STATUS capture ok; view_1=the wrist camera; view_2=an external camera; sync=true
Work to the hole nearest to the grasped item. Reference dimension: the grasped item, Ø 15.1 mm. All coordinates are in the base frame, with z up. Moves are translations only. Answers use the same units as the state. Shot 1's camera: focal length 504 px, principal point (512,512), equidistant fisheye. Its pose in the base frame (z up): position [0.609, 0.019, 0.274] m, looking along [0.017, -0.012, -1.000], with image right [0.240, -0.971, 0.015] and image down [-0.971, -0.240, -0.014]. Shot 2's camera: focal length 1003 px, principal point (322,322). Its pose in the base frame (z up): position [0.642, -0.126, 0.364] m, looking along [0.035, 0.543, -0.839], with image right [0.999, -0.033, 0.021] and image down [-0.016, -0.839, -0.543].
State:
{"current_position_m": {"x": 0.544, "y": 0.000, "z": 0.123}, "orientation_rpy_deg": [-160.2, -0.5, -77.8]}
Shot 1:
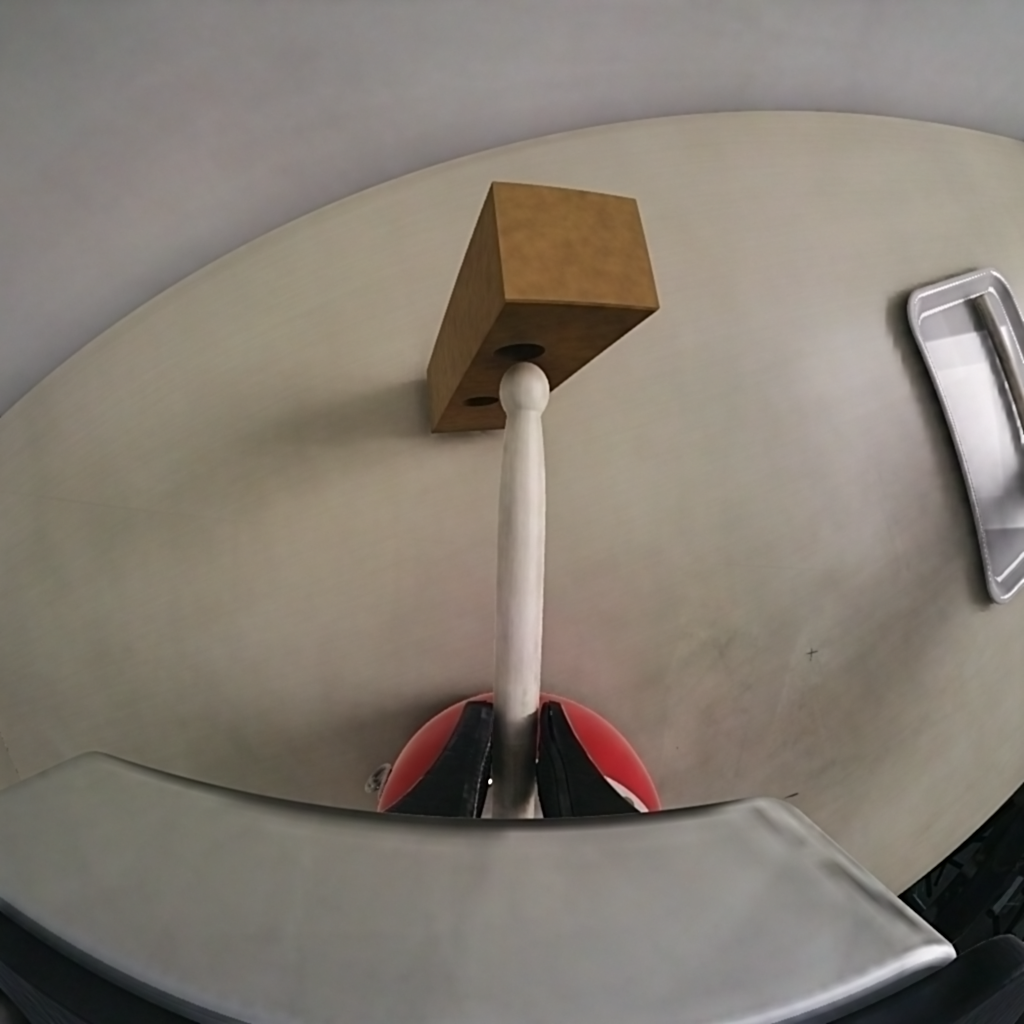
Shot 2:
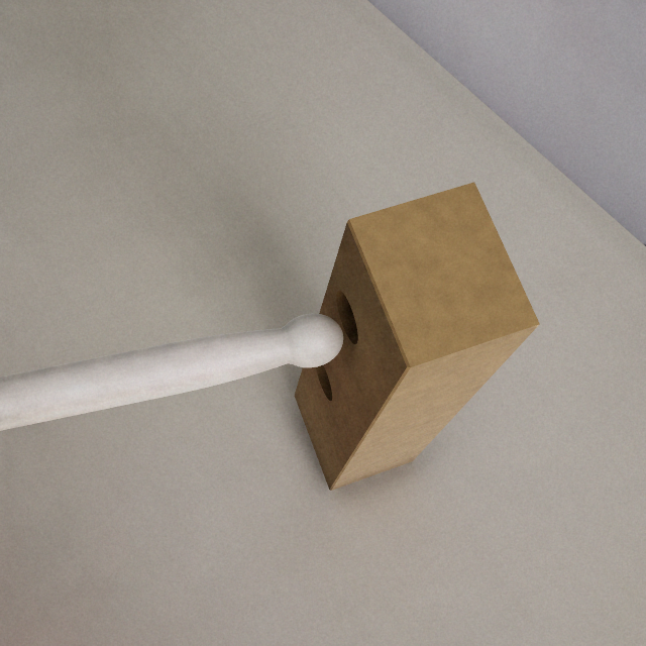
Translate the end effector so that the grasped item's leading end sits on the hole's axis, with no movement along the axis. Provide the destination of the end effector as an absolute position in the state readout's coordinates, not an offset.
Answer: {"x": 0.543, "y": 0.002, "z": 0.128}

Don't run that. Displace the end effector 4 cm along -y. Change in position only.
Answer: {"x": 0.000, "y": -0.040, "z": 0.000}
